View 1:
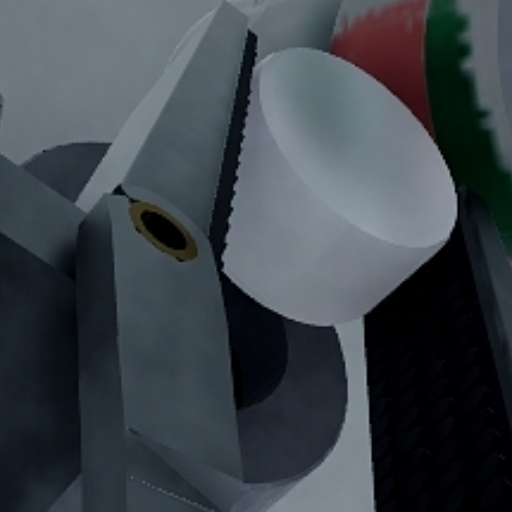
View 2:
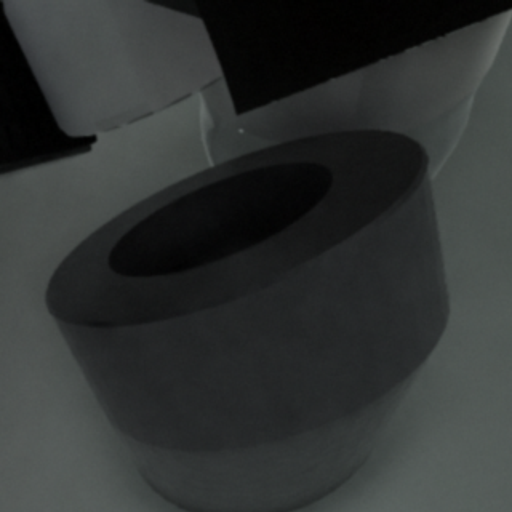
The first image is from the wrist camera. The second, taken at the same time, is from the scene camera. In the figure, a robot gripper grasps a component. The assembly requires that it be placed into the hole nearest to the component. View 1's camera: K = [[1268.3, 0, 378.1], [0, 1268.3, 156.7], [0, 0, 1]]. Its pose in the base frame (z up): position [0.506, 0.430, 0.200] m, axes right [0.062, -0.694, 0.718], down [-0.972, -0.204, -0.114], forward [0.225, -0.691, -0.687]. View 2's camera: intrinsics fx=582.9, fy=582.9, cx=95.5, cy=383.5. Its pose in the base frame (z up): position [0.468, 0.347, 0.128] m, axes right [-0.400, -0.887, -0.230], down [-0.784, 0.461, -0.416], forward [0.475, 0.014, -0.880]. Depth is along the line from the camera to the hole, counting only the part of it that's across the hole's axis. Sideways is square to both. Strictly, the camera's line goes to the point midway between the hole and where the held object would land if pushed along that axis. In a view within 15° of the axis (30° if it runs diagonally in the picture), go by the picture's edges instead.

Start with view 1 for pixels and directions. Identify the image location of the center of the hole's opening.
[185, 300]

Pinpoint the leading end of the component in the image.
[277, 227]

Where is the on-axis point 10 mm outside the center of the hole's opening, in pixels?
[226, 258]

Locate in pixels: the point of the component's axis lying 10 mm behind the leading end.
[322, 183]

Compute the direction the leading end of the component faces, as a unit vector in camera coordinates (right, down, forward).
[-0.63, 0.60, 0.49]

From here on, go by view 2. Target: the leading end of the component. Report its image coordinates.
[171, 83]

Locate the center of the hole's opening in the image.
[212, 216]

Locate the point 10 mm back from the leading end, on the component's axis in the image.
[143, 5]

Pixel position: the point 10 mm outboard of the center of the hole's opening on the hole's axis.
[191, 156]

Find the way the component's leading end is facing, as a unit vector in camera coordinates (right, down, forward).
[0.43, 0.75, 0.51]

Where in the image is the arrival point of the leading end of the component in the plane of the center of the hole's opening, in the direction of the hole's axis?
[218, 220]

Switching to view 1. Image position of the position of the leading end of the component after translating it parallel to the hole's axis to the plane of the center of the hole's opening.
[190, 316]

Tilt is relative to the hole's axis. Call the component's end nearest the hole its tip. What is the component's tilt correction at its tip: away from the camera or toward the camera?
The tip needs 3° toward the camera.

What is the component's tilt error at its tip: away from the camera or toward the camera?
The tip is off by 3° away from the camera.

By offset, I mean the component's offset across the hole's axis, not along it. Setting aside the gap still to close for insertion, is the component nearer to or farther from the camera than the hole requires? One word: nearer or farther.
nearer
